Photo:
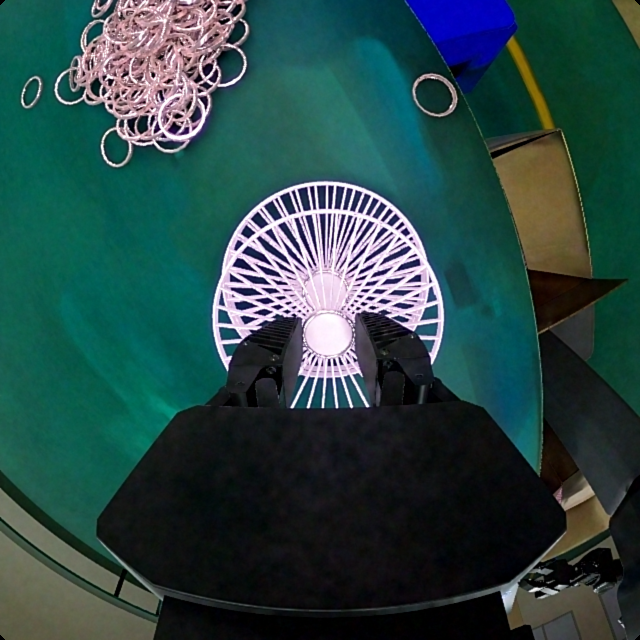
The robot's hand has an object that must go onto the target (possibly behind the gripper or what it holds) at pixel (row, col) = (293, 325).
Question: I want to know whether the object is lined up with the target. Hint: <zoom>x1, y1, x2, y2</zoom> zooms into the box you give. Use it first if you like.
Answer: <zoom>100, 140, 460, 500</zoom>
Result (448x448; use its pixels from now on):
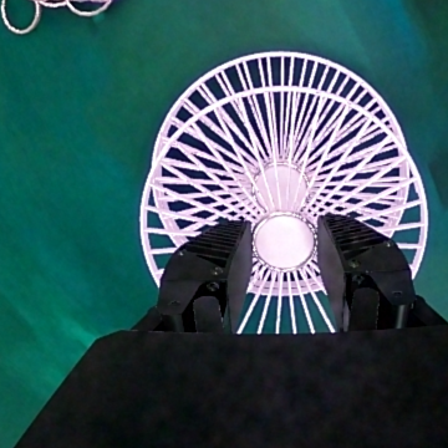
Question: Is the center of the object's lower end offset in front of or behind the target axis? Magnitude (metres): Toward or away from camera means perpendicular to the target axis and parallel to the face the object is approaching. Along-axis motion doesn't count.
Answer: 0.0152 m behind
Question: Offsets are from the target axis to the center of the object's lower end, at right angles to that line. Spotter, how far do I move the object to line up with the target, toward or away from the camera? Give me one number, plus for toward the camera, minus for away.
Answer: +15.2 mm
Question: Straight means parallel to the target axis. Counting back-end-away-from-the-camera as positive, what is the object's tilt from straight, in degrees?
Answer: -4.9 degrees
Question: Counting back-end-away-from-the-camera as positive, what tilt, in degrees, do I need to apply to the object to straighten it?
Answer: 4.9 degrees
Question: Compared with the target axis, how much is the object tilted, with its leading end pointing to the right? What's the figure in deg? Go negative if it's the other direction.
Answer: 0.1
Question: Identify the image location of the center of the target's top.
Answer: [280, 190]
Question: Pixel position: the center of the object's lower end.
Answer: [284, 233]
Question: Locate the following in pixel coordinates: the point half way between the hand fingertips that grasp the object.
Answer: [284, 238]
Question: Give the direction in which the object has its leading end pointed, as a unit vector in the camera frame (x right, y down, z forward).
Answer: [0.02, -0.35, 0.94]
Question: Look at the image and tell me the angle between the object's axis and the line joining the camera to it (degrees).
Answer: 22.1
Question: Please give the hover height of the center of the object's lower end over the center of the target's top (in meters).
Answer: 0.0190
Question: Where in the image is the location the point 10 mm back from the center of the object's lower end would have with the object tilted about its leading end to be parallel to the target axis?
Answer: [284, 243]
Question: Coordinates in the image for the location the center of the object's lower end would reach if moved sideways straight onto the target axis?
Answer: [280, 204]
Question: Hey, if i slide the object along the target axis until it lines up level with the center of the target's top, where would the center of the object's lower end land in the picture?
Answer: [283, 217]
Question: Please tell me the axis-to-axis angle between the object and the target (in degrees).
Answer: 4.9
